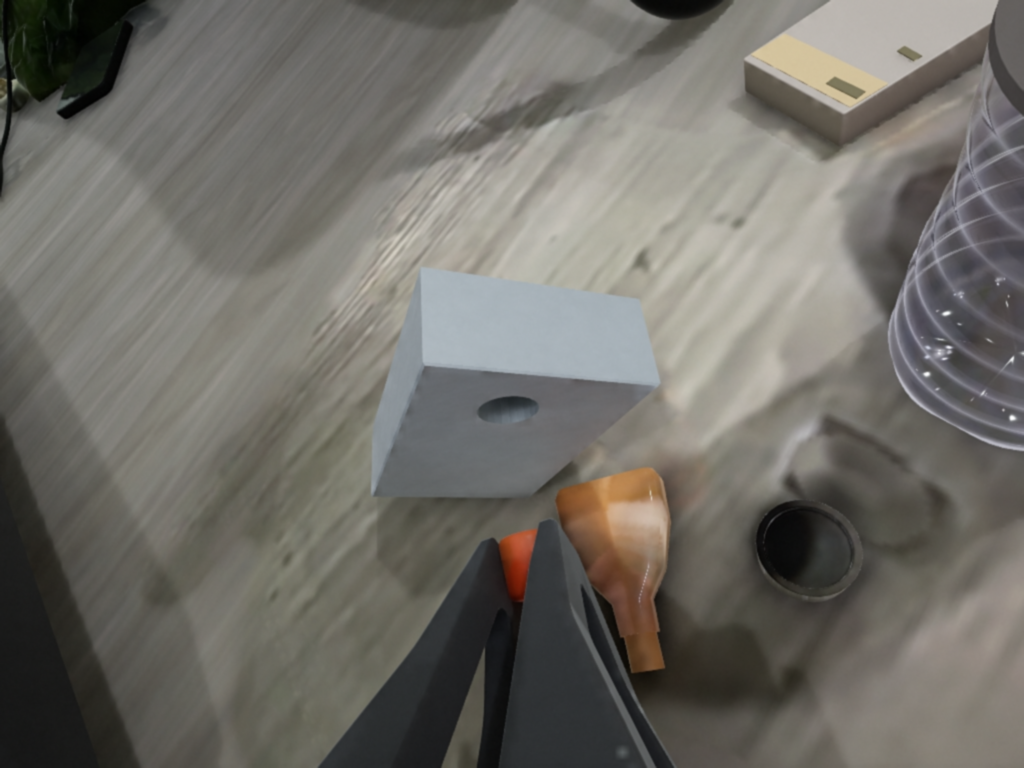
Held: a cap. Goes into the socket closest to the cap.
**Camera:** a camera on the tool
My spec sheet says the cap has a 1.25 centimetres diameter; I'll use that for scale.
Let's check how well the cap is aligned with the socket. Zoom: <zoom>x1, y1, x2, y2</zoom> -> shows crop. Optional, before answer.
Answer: <zoom>420, 360, 650, 590</zoom>
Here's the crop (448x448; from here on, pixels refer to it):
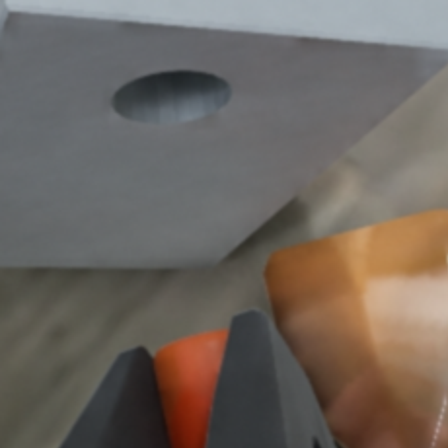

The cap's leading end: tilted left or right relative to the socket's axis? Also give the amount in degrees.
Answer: left, 6 degrees

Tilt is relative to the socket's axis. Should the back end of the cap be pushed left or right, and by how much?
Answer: Left, 6°

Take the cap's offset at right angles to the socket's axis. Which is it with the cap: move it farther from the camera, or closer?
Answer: Move it closer to the camera, 7.9 mm.

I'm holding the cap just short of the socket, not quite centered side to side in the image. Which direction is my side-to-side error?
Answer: Rightward.

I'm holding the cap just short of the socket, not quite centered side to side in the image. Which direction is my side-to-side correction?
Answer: Leftward.

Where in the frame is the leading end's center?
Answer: [204, 341]

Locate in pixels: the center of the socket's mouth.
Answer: [171, 98]

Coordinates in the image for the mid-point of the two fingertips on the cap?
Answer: [211, 361]

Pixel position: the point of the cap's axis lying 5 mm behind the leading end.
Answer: [213, 384]

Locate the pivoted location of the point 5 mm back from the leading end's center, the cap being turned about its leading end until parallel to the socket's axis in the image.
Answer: [209, 385]

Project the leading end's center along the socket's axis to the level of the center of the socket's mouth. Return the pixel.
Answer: [181, 124]
